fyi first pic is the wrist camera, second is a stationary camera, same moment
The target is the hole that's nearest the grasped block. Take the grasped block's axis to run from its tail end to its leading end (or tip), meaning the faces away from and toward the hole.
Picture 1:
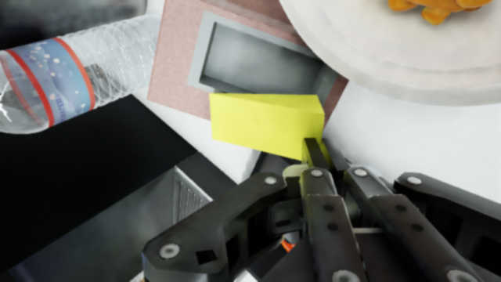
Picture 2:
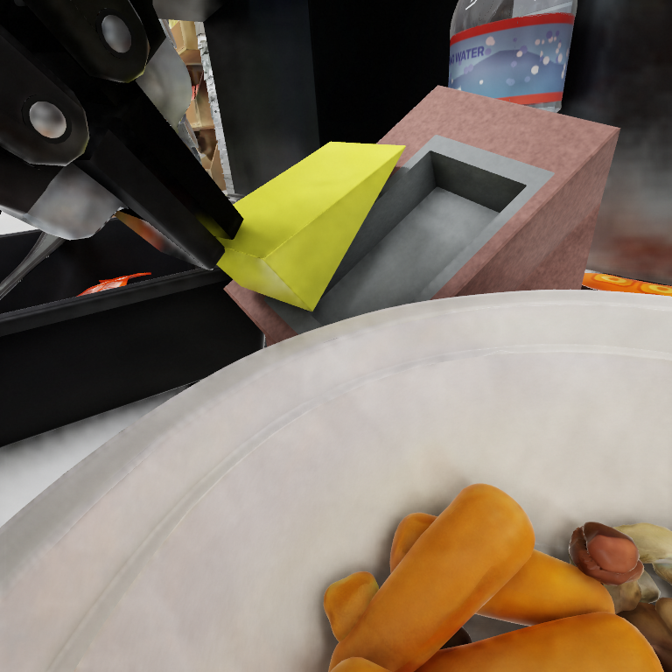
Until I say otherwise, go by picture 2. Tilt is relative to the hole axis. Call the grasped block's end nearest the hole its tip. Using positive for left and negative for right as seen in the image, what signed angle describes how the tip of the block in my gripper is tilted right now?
-2°
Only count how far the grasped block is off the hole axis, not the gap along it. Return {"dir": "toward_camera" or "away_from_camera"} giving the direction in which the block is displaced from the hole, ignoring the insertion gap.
{"dir": "away_from_camera"}
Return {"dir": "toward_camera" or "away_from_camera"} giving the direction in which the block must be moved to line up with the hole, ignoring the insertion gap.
{"dir": "toward_camera"}
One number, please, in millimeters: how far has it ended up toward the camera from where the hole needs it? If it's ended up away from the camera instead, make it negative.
-18 mm
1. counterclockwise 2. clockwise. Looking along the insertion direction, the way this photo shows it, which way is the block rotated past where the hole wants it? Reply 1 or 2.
1
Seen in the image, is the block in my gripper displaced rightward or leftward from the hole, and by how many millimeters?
Leftward, 17 mm
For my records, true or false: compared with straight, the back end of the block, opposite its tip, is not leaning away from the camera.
True
